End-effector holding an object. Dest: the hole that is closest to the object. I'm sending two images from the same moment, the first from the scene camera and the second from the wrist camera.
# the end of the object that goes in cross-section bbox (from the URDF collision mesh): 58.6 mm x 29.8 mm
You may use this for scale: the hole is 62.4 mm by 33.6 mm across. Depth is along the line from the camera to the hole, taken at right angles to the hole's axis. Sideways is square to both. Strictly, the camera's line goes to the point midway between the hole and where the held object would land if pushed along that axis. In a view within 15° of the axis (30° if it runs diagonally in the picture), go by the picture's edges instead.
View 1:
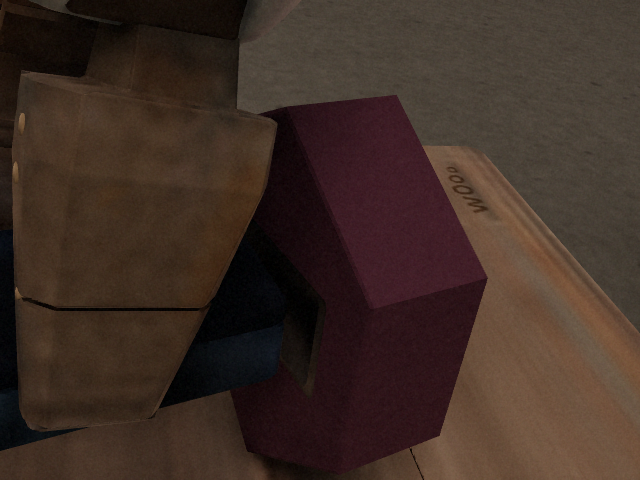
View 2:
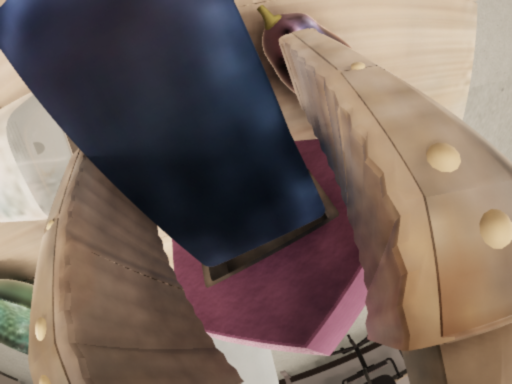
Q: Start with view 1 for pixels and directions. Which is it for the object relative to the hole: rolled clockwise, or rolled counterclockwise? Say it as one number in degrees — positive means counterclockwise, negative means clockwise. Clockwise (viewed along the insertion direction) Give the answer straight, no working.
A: -2

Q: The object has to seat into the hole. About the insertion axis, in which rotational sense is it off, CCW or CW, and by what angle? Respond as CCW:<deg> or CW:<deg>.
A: CW:2

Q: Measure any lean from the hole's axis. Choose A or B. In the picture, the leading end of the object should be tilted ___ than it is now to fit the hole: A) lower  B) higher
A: B

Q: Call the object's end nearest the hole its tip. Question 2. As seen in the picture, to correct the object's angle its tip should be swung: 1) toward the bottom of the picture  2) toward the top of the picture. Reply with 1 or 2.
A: 2

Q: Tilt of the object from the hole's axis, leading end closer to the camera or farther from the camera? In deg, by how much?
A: 4° closer

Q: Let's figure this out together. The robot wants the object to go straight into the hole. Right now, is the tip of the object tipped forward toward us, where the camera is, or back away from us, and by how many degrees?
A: Forward toward us, 4 degrees.

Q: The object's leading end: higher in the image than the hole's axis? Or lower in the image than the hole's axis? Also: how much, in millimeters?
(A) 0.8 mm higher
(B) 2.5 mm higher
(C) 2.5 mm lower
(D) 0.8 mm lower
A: B

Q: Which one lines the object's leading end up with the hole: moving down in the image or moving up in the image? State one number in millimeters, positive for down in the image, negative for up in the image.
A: 2.5

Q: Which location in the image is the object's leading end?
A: (250, 282)

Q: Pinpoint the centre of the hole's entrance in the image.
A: (264, 287)

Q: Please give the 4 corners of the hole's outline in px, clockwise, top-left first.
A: (227, 195), (319, 301), (305, 389), (221, 275)

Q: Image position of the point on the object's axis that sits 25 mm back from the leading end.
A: (174, 296)

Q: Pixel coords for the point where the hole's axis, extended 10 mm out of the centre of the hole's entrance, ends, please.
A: (236, 293)

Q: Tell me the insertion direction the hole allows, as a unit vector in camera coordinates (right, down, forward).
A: [0.86, -0.18, 0.48]

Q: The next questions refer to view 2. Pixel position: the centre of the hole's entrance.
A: (258, 225)

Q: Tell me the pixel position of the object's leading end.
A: (259, 221)

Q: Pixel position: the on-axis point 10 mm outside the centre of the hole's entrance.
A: (248, 214)

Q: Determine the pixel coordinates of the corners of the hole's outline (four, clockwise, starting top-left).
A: (202, 231), (301, 172), (330, 216), (211, 282)

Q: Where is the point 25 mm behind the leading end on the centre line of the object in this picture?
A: (234, 185)

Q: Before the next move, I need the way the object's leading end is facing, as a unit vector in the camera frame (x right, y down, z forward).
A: [0.40, 0.64, 0.65]

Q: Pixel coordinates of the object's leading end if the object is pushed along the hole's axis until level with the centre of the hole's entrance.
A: (263, 225)

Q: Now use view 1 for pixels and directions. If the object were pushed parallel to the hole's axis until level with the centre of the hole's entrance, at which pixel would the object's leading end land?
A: (262, 279)

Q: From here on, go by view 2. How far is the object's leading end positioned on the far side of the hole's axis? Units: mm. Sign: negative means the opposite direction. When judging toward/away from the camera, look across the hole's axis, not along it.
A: -2.0

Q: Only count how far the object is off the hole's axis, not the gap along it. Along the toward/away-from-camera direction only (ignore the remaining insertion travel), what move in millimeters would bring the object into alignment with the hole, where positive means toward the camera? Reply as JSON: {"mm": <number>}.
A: {"mm": -2.0}
